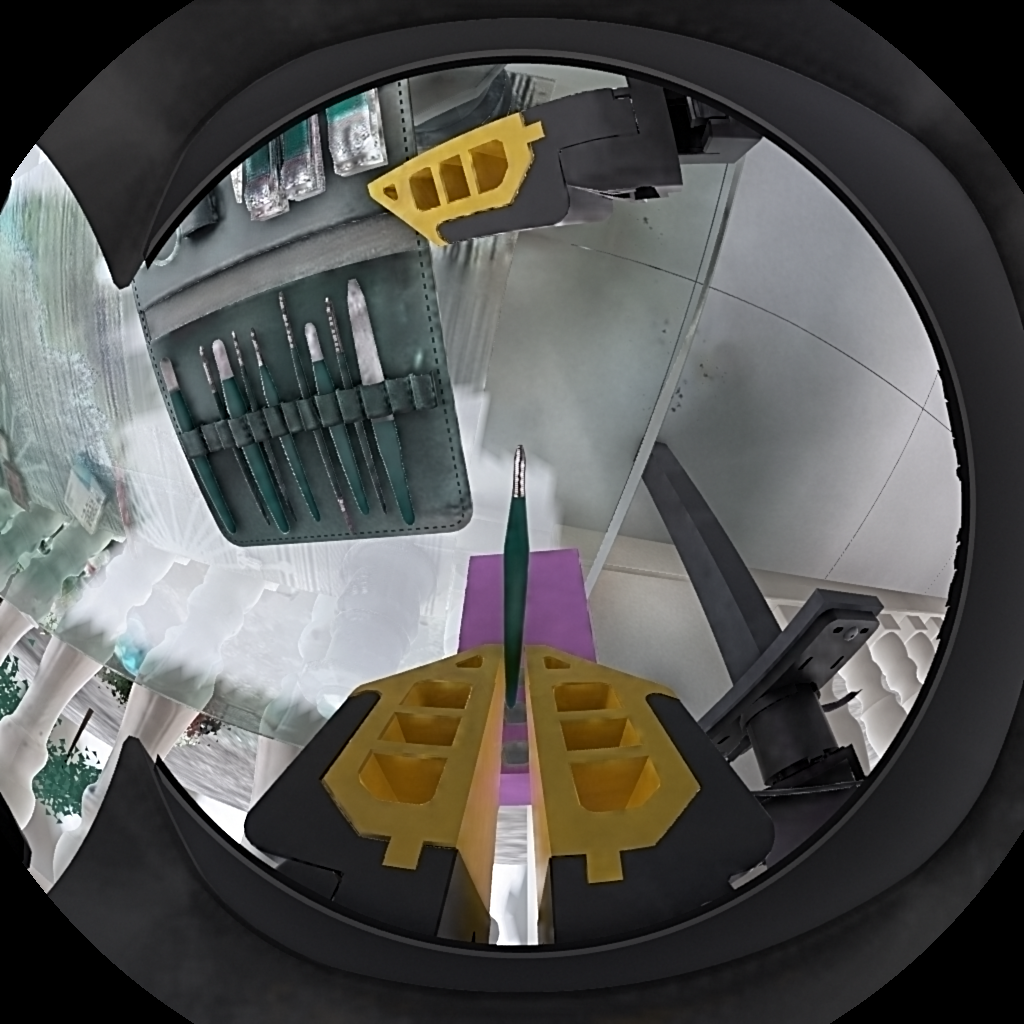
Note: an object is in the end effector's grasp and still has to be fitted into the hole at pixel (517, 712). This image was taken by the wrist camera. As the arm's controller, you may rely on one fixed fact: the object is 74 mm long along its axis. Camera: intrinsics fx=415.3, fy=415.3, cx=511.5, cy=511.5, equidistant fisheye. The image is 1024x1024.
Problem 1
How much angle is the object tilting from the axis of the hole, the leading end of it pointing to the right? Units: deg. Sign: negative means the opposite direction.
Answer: -8
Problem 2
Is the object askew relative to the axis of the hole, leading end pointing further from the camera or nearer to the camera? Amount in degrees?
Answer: nearer, 3°
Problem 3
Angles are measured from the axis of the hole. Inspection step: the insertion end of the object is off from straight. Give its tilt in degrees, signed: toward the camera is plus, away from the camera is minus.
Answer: 3°
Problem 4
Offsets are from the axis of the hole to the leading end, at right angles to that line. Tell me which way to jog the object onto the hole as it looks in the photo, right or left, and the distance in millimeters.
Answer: Right, 1.5 millimeters
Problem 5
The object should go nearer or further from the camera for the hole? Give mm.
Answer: Further, 6.4 mm.
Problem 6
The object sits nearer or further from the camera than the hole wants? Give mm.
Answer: Nearer, 6.4 mm.
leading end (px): [510, 707]
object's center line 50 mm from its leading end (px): [516, 563]
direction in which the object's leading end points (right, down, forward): [-0.03, 0.86, 0.50]
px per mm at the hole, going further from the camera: 2.7
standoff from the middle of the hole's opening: 16.0 mm
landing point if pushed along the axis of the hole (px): [516, 731]
